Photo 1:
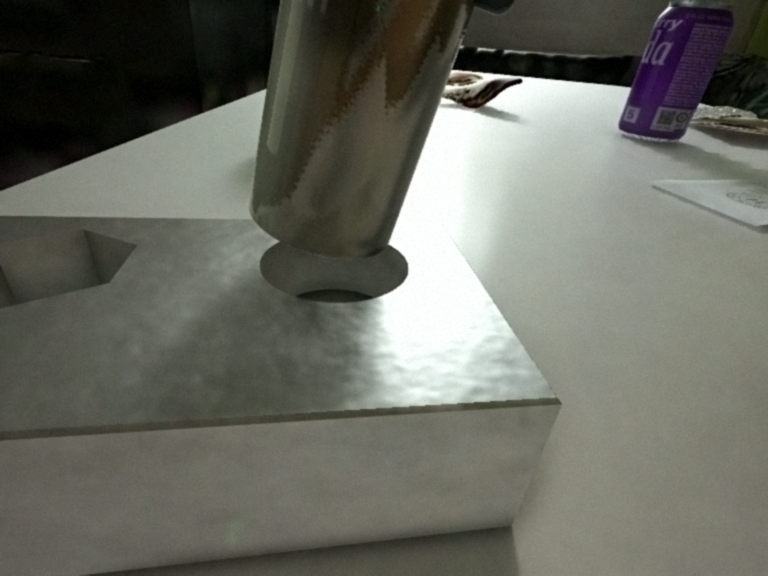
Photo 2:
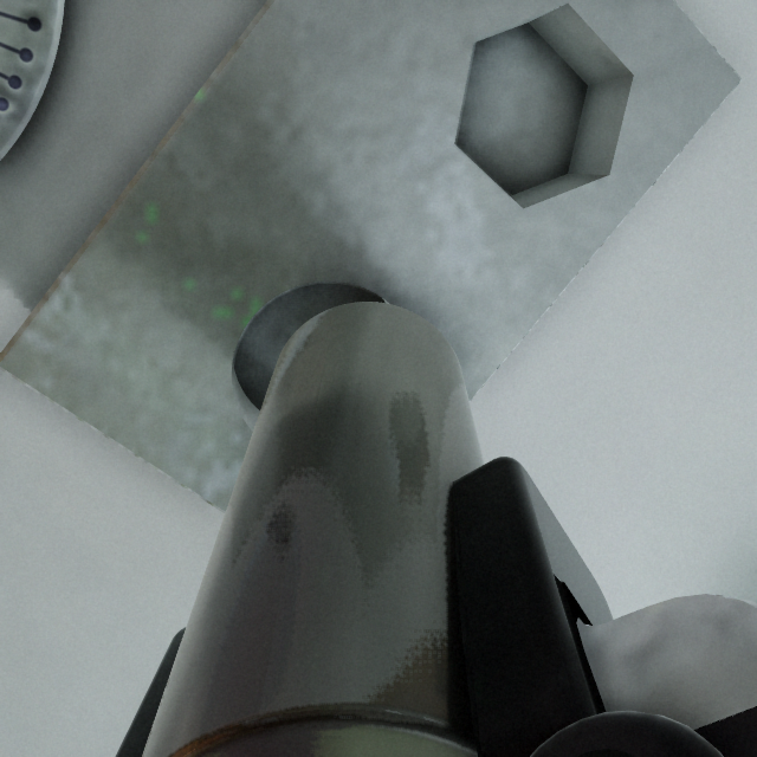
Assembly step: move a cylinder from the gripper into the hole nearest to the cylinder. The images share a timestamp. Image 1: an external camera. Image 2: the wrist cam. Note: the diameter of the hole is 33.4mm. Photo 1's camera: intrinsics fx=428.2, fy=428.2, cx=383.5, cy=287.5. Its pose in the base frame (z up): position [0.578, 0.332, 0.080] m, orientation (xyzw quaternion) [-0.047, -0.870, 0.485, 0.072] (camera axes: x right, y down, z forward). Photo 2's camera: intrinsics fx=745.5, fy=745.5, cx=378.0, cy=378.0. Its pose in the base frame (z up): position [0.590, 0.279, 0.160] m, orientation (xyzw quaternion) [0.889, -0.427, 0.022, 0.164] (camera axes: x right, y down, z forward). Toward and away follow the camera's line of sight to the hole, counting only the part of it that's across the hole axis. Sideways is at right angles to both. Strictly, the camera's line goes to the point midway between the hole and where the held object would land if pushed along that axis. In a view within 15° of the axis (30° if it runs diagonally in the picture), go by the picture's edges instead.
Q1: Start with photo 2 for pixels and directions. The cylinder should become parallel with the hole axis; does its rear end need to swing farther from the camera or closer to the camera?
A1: Closer
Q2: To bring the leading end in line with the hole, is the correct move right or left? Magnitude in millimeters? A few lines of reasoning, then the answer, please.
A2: Leading end at (368, 390), hole at (327, 375)
Gap along the axis ≈ 7.5 mm
Pushed straight in, it lands at (361, 378)
Its miss has a component of 28.4 px right
Scale that way ≈ 5.63 px/mm
Offset = 28.4 / 5.63 = 5.0 mm
Answer: 5.0 mm left
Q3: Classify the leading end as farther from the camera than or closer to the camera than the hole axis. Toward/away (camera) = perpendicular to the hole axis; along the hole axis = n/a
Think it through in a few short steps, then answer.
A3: Photo 2: leading end at (368, 390), hole at (327, 375)
Photo 1: leading end at (321, 222), hole at (335, 262)
Let g be the gap along the axis, d the offset away from photo 2's camera, and s the offset to the right in photo 2
s ≈ 5.0 mm
In photo 2 it looks 5.2 mm out along the axis: 0.29 g + 0.95 d - 0.06 s = 5.2
In photo 1 it looks 9.0 mm out along the axis: 0.88 g + 0.44 d + 0.17 s = 9.0
Solving: g = 7.5 mm, d = 3.5 mm
Answer: Farther
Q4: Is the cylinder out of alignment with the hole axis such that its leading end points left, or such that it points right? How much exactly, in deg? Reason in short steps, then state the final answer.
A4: Leading end at (368, 390)
50 mm back along its center line: (359, 585)
If it were straight, that would be at (447, 526)
The difference has a component of 105.7 px left
At about 9.38 px/mm, that's 105.7 / 9.38 = 11.3 mm
Its rear end leans asin(11.3 / 50) = 13° that way, so its leading end points right
Answer: 13° right
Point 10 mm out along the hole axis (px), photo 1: (336, 221)
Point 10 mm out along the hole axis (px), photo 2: (334, 391)
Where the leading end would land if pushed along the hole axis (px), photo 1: (321, 251)
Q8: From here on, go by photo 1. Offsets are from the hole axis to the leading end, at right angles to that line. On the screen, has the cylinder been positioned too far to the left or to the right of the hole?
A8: It has been positioned too far to the left.
